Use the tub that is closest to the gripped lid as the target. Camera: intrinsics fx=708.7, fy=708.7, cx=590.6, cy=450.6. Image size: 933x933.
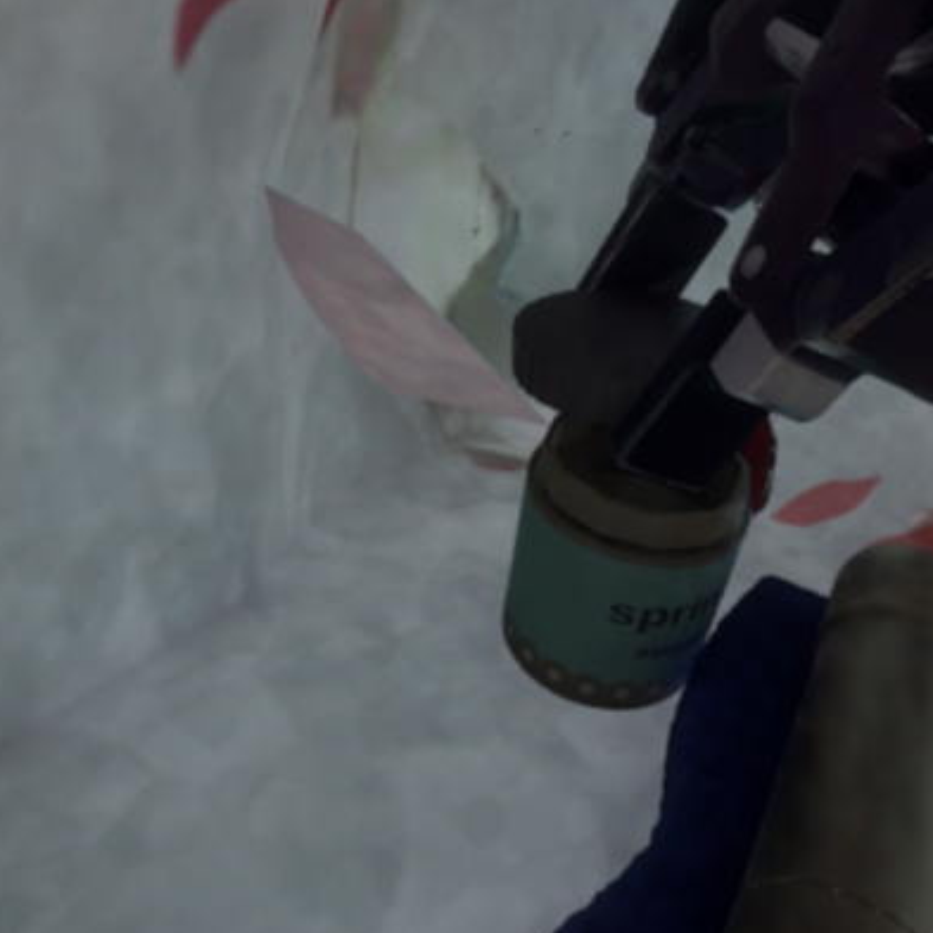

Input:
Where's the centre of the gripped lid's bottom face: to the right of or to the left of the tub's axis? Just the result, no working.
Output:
left
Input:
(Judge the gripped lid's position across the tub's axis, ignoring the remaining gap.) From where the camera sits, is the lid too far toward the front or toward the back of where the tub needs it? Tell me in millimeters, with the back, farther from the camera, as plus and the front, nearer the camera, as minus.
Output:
+18.8 mm
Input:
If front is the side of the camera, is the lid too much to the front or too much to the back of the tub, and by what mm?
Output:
Too much to the back, 18.8 mm.
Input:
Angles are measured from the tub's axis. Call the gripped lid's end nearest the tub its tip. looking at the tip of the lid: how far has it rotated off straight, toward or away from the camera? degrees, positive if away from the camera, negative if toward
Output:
+3°
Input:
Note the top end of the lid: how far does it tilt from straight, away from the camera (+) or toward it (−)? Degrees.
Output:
-3°
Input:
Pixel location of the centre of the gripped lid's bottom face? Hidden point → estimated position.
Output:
(624, 370)
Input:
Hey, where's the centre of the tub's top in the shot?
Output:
(648, 452)
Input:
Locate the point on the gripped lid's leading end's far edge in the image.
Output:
(636, 327)
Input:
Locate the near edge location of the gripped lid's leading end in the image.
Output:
(607, 425)
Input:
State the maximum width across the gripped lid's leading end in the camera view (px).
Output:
225
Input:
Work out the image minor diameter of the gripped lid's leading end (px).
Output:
100
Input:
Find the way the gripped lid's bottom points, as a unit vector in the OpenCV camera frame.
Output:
[-0.06, 0.84, 0.54]
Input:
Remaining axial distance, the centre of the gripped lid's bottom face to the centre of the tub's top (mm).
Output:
7.9 mm
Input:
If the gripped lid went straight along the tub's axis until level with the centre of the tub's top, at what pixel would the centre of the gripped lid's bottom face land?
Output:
(616, 402)
